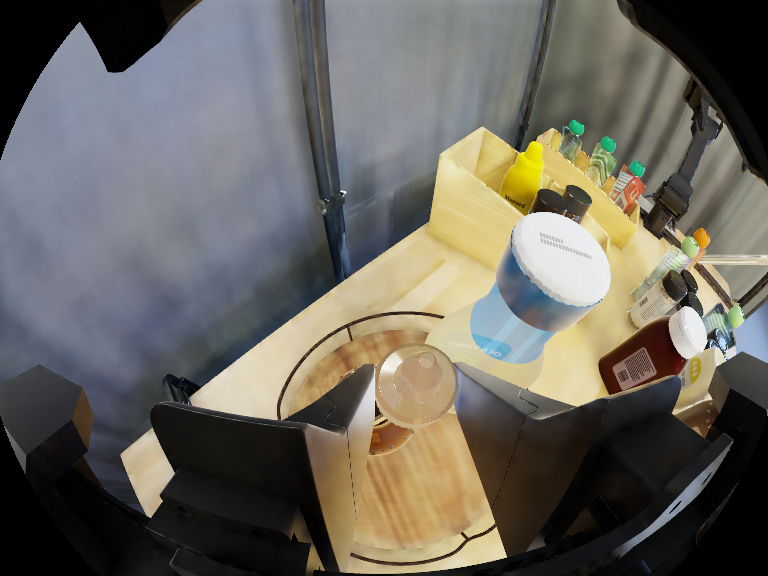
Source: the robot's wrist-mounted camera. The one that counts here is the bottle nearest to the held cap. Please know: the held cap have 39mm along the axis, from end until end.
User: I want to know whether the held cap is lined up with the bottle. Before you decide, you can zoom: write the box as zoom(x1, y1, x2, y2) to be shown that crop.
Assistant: zoom(300, 250, 540, 490)
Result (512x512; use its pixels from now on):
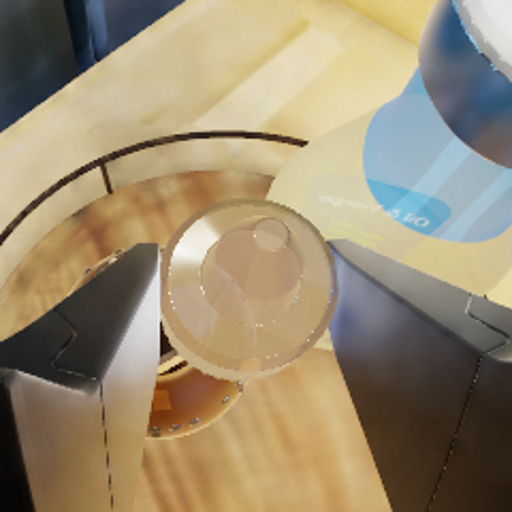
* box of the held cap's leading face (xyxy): [158, 226, 319, 381]
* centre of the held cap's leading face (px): (240, 301)
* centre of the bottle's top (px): (148, 303)
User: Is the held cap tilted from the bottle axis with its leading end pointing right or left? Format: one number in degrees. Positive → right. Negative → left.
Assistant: 0
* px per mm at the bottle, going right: 5.2
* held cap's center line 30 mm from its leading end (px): (262, 254)
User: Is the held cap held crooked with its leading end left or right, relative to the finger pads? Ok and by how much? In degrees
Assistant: 0 deg
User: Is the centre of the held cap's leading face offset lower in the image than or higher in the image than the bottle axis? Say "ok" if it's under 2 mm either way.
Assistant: ok
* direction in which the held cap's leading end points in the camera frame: [-0.01, 0.56, 0.83]
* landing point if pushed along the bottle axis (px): (238, 306)
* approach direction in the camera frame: [0.00, 0.56, 0.83]
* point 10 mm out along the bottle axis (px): (145, 291)
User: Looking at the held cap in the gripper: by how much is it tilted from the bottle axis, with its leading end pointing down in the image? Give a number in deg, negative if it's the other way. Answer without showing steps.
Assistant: 0
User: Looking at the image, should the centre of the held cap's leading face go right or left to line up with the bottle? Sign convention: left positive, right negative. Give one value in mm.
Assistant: 17
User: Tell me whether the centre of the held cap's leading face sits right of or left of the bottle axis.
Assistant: right
